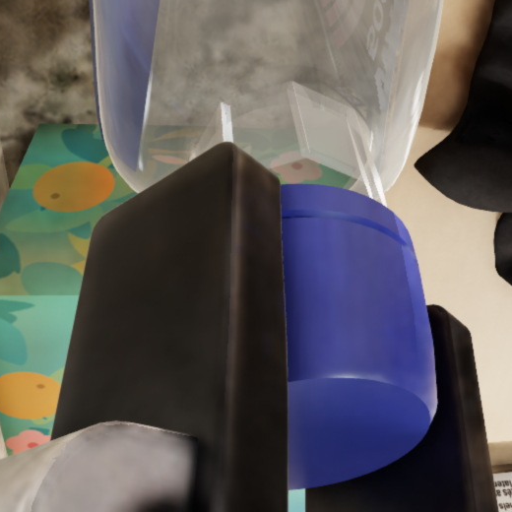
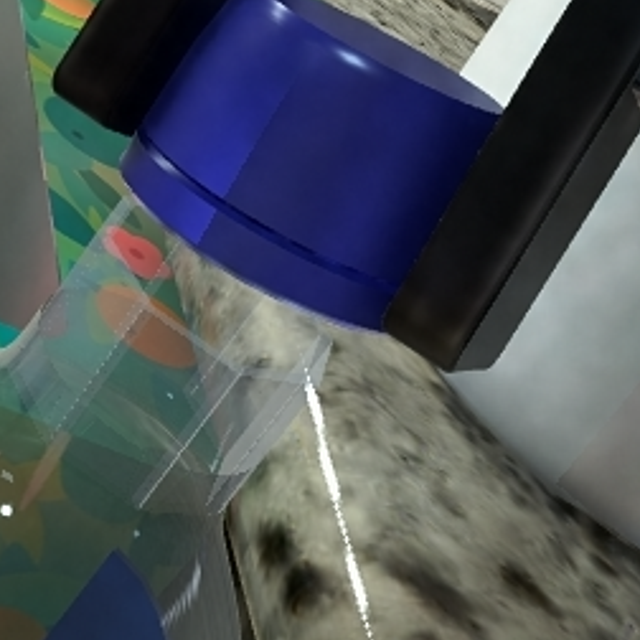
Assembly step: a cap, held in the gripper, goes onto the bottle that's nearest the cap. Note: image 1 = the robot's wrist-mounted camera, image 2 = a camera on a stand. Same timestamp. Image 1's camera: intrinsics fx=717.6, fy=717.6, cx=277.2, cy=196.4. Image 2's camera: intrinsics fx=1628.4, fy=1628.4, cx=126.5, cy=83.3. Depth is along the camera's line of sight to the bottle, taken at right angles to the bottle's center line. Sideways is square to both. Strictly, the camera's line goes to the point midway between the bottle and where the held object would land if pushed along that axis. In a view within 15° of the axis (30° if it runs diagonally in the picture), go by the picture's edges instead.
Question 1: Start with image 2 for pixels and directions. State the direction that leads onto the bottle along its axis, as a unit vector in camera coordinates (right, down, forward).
[-0.51, 0.78, 0.36]
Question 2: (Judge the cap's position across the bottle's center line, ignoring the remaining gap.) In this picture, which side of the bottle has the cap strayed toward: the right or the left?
It has strayed toward the right.
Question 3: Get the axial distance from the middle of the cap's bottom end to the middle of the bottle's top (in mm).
5.3 mm
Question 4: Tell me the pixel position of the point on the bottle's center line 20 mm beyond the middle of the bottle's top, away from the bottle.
[340, 121]
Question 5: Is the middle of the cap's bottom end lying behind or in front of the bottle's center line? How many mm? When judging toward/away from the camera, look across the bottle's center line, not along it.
Behind, 1.8 mm
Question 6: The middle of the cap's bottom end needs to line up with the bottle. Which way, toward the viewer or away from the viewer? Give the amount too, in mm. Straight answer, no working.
Toward, 1.8 mm
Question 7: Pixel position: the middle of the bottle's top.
[219, 287]
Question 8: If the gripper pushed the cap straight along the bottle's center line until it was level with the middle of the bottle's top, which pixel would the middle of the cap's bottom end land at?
[236, 290]
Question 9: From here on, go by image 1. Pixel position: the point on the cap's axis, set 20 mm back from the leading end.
[304, 426]
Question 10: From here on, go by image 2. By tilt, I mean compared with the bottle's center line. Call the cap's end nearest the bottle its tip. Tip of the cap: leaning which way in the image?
Right
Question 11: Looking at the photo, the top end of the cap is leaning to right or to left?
left
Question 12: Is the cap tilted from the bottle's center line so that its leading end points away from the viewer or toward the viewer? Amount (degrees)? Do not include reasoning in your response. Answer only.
Toward, 9 degrees
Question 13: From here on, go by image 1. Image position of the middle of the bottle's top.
[293, 235]
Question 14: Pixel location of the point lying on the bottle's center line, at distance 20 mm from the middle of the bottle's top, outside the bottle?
[315, 357]
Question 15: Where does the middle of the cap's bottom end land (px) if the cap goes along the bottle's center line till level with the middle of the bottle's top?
[276, 241]
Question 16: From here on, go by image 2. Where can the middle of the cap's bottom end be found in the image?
[267, 248]
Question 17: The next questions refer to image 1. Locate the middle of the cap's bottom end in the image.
[280, 269]
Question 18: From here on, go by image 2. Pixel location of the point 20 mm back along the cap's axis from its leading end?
[370, 58]
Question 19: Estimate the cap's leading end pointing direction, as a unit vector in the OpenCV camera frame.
[-0.45, 0.87, 0.20]
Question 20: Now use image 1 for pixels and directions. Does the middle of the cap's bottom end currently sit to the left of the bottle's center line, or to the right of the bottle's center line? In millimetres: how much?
Left, 2.2 mm
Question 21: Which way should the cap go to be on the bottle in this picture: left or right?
right
